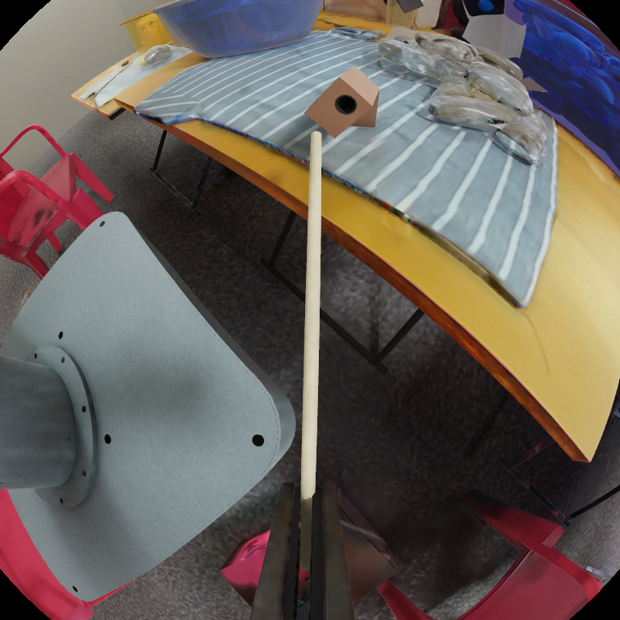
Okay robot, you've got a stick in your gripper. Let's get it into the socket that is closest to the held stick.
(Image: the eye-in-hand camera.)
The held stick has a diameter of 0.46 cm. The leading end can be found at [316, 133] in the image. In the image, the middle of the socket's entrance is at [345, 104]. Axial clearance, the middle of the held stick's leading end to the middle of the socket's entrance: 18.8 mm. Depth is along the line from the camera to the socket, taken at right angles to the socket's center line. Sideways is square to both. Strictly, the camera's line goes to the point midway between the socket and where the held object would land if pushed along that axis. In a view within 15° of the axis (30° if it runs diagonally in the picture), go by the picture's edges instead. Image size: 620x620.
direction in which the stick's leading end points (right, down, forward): [0.02, -0.98, 0.20]
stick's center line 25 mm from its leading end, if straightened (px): [298, 157]

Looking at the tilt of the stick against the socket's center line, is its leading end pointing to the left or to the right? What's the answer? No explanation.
left
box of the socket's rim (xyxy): [336, 96, 355, 113]

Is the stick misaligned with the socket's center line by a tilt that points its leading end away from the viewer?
no

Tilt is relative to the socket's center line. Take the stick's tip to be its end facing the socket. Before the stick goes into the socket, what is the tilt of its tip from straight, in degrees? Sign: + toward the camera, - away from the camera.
+11.1°
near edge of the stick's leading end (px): [319, 130]
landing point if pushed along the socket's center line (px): [326, 120]

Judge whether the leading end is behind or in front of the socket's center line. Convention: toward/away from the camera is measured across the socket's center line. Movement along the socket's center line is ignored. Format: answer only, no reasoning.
behind

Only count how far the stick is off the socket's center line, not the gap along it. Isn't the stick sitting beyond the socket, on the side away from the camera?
Yes
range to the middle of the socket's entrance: 14.0 cm
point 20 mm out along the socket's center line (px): [337, 116]
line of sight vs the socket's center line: 17.8 degrees
